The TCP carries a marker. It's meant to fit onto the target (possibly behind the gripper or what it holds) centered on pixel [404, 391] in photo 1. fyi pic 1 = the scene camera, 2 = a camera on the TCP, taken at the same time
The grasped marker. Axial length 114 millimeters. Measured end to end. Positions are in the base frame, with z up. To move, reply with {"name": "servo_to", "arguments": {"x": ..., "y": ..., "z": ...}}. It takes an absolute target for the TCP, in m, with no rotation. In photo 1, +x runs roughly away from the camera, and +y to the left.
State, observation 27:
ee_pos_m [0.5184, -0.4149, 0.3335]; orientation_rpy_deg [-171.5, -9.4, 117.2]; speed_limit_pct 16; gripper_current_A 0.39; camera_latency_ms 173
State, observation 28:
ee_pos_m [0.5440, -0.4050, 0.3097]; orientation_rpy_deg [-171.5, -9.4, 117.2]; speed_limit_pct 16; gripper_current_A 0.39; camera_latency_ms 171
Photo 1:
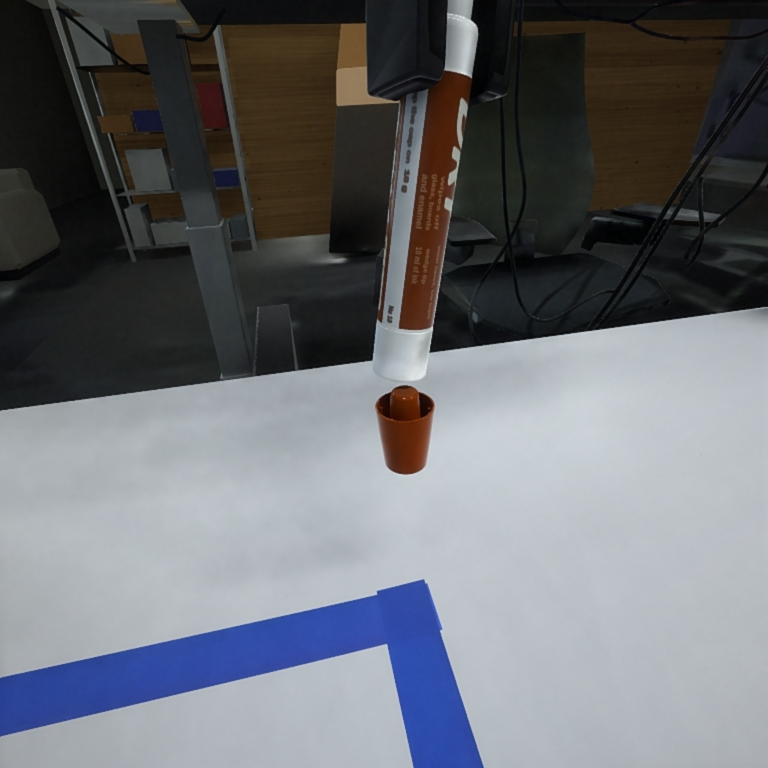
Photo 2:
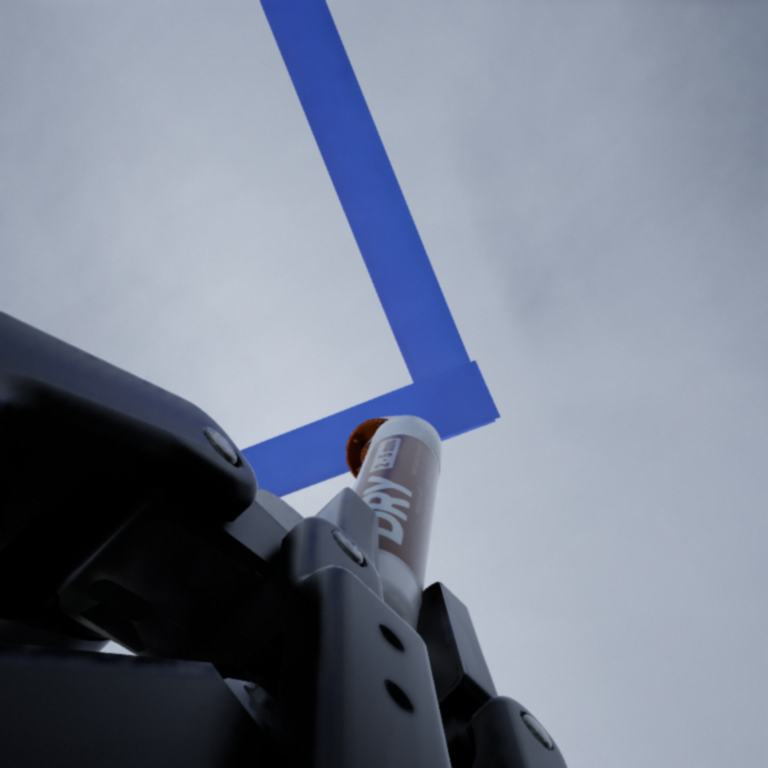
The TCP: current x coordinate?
0.5440
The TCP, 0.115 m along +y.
{"name": "servo_to", "arguments": {"x": 0.5440, "y": -0.2900, "z": 0.3097}}
